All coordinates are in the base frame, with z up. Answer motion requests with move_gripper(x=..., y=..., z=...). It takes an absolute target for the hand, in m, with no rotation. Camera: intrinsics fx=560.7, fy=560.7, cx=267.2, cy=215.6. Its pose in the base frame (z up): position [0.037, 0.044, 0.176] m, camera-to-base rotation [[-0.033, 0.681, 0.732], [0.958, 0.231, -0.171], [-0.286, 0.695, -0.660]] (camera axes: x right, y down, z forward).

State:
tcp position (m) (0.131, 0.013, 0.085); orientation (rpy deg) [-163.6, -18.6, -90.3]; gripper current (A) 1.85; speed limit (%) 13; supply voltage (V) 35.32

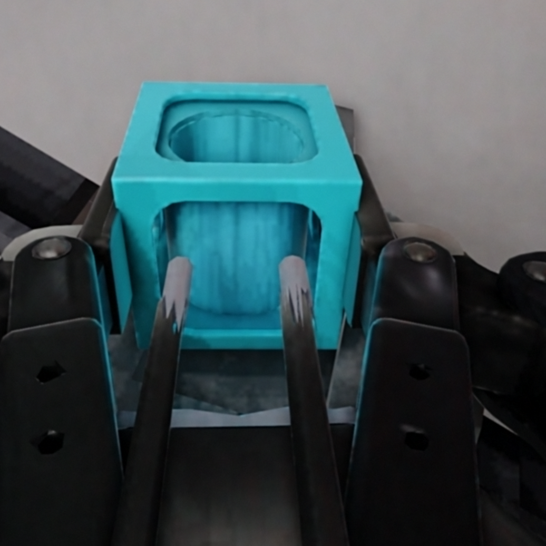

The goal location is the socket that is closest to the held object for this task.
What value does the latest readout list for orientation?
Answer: [-163.6, -18.6, -90.3]

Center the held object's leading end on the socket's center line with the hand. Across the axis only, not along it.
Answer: move_gripper(x=0.131, y=0.019, z=0.091)

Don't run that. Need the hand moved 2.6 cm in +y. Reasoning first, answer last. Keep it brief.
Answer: Now at (0.131, 0.013, 0.085)
Move by (0.000, 0.026, 0.000)
x: 0.131 + 0.000 = 0.131
y: 0.013 + 0.026 = 0.039
z: 0.085 + 0.000 = 0.085
Answer: move_gripper(x=0.131, y=0.039, z=0.085)
